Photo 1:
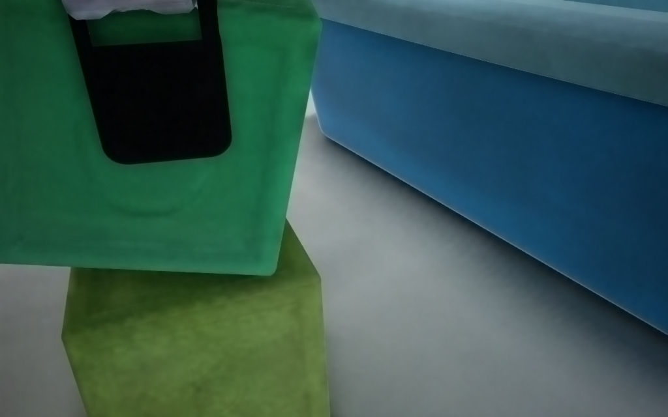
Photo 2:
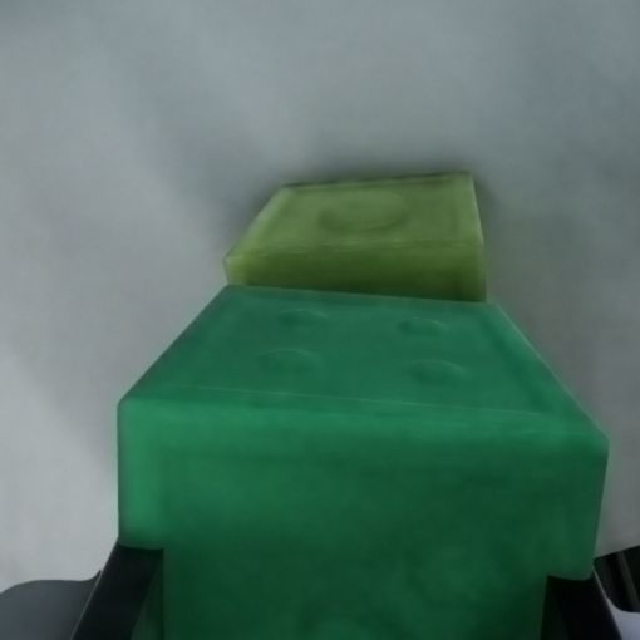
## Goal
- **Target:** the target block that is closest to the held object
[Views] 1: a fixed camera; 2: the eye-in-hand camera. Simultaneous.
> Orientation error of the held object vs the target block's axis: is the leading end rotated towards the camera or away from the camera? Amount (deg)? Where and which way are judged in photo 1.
8° away
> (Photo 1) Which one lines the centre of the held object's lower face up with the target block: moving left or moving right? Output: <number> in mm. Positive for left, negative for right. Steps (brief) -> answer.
Leading end at (154, 201), target block at (185, 242)
Gap along the axis ≈ 12.2 mm
Pushed straight on, it lands at (163, 245)
Its miss has a component of 21.6 px left
Scale that way ≈ 4.19 px/mm
Offset = 21.6 / 4.19 = 5.2 mm
Answer: -5.2
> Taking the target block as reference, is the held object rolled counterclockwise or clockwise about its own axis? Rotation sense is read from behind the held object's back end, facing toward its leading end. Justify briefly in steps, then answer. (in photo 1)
Across its leading end, its midline runs from (29, 191) to (268, 210)
Matched to the target block, that would run from (25, 202) to (265, 201)
So it's rolled about 10° clockwise
Answer: clockwise
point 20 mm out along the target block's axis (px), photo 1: (171, 168)
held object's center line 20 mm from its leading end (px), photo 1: (157, 124)
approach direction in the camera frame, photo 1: [0.05, 0.89, 0.46]
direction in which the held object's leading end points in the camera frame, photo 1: [-0.19, 0.84, 0.51]
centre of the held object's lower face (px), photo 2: (353, 421)
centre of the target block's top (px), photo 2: (361, 365)
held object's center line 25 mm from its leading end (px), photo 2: (352, 493)
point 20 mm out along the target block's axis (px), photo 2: (348, 426)
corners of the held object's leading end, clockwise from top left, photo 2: (224, 282), (503, 302), (474, 550), (216, 529)
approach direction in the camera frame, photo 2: [0.15, -0.38, 0.91]
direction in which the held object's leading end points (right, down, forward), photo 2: [0.03, -0.18, 0.98]
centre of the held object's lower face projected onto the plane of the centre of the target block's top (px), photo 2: (360, 384)
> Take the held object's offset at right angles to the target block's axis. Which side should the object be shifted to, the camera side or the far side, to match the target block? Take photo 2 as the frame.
The camera side, 5.1 mm.
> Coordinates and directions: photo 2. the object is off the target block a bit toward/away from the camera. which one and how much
away, 5.1 mm
